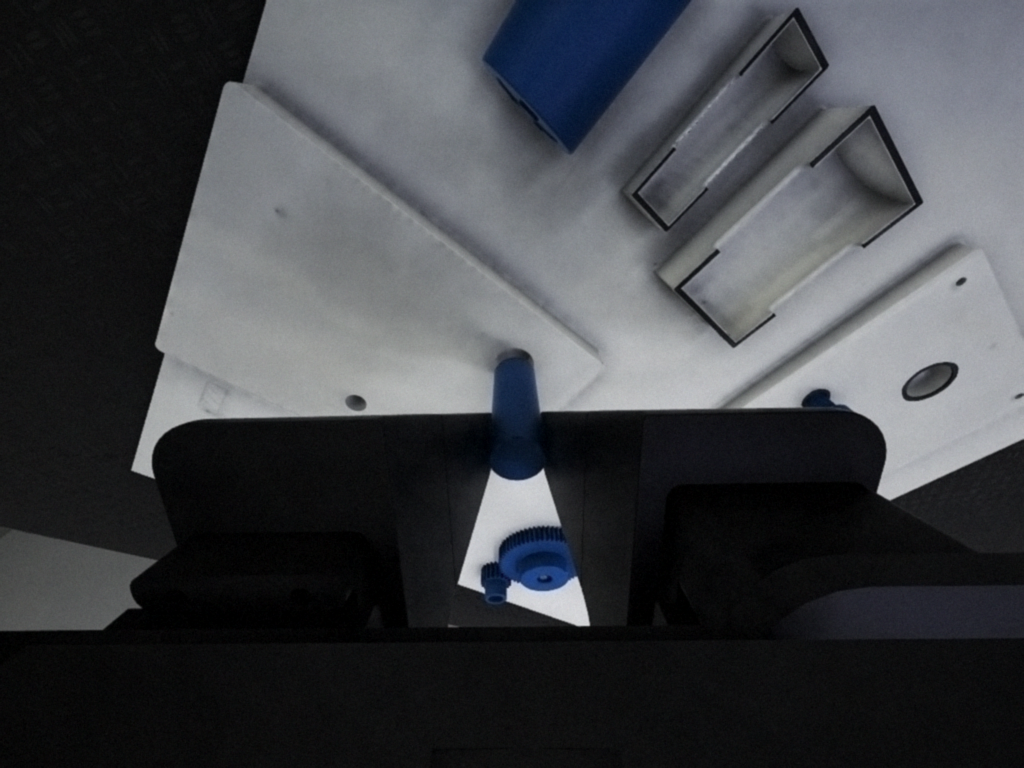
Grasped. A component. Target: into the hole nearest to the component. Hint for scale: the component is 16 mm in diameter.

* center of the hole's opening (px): (513, 366)
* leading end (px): (514, 375)
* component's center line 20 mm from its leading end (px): (515, 403)
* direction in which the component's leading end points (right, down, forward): [-0.01, -0.50, 0.87]
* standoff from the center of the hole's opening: 10.5 mm
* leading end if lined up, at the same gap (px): (514, 380)
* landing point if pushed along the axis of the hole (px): (513, 361)
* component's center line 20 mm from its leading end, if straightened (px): (516, 407)

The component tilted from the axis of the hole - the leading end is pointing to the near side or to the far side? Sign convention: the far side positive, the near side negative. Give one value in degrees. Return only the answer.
5.3

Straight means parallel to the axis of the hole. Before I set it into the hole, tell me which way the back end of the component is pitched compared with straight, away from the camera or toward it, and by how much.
Toward the camera by 5.3°

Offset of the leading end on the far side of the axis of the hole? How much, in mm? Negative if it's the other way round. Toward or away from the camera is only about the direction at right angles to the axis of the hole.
-2.3

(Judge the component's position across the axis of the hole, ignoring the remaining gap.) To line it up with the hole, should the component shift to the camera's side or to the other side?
the other side
